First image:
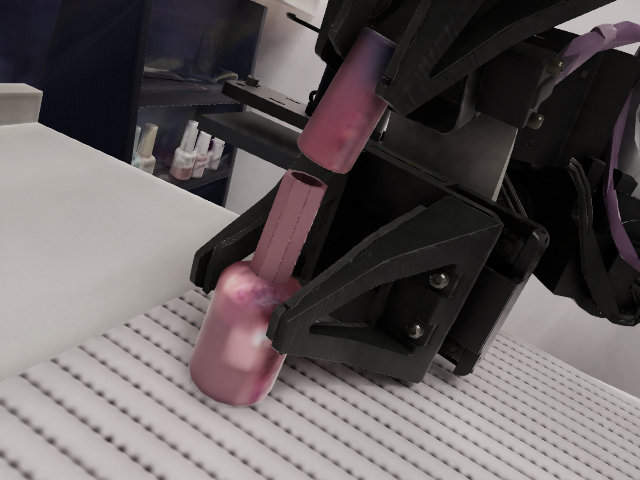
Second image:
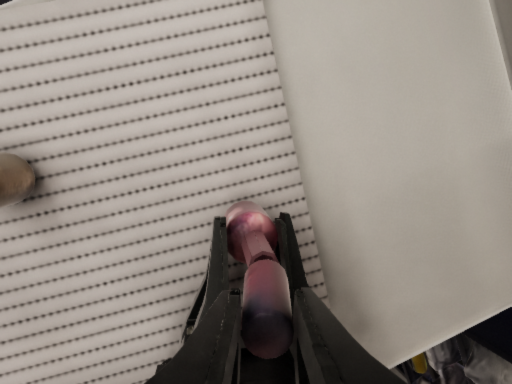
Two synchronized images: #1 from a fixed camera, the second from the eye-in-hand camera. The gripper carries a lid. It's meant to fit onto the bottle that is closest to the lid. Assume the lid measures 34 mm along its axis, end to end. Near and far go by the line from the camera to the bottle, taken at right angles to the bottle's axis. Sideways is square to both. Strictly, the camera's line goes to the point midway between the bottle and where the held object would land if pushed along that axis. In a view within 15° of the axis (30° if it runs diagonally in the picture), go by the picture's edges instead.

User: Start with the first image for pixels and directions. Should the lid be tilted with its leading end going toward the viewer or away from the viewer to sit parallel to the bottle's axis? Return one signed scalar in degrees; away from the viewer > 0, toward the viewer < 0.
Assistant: -3
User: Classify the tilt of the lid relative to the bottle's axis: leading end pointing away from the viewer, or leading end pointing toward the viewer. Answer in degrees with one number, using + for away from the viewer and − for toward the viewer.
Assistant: 3
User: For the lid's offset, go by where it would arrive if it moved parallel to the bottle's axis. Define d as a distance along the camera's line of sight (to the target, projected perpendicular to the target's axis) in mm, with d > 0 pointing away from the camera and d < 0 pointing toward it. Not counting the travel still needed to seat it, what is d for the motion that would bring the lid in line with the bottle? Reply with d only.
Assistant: -2
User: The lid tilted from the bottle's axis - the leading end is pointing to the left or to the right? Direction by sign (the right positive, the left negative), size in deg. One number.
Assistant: -8
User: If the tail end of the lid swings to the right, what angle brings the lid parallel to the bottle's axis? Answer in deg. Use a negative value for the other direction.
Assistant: -8
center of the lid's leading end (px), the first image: (322, 158)
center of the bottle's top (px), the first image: (306, 179)
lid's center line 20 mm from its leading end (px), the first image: (361, 91)
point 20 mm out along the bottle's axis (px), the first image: (334, 107)
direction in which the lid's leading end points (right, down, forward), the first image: [-0.49, 0.78, 0.38]
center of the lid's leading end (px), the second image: (265, 279)
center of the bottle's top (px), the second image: (264, 266)
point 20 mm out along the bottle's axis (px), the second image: (274, 289)
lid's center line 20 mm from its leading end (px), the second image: (266, 308)
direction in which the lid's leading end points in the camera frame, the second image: [0.01, -0.19, 0.98]
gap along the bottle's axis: 6 mm
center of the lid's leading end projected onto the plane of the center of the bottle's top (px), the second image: (262, 272)
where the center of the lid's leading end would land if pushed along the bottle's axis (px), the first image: (313, 179)
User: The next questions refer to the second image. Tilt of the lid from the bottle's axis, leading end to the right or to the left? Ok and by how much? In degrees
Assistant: 9° right
